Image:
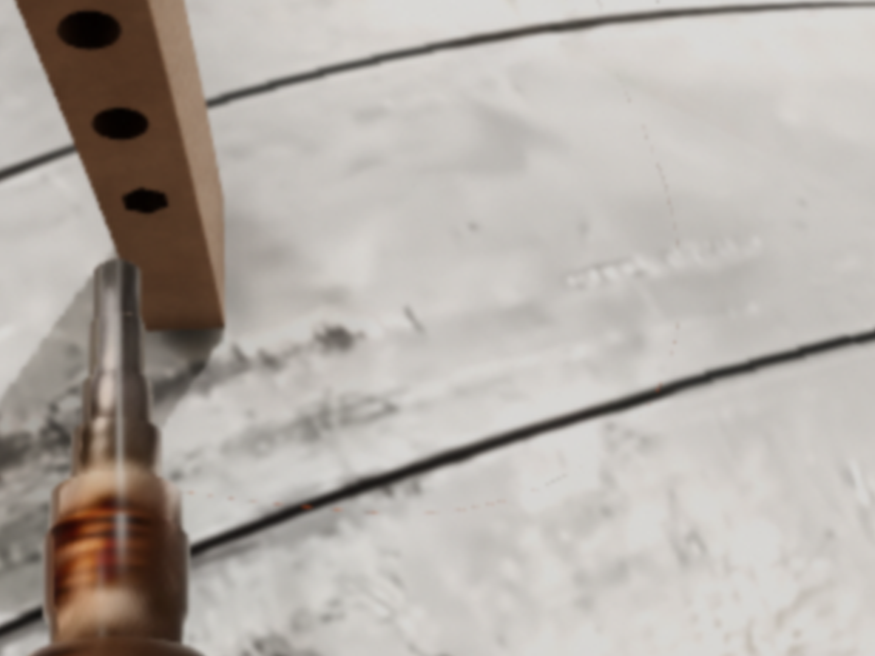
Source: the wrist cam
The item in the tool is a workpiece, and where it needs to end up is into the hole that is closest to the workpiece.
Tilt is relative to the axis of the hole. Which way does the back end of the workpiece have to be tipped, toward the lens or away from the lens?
Away from the lens
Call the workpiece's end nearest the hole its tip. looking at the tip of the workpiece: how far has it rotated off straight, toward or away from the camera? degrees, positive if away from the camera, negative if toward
+5°
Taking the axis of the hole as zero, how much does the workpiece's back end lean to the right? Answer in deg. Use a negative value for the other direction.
1
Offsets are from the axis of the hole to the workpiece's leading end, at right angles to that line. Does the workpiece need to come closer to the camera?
No.
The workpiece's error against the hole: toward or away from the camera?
Toward
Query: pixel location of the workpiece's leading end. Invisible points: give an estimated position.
(117, 268)
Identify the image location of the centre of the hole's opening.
(120, 124)
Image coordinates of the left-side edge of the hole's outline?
(91, 123)
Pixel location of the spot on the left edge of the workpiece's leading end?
(93, 268)
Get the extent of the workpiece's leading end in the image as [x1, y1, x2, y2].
[93, 255, 140, 280]
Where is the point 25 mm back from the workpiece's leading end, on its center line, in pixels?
(116, 439)
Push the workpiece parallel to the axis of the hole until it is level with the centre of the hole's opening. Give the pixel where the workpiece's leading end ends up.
(120, 113)
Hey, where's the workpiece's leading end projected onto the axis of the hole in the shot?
(116, 278)
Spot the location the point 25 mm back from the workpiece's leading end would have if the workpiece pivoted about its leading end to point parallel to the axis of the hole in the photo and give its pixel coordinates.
(113, 445)
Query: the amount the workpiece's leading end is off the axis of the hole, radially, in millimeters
2.6 mm
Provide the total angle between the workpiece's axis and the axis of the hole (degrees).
5 degrees
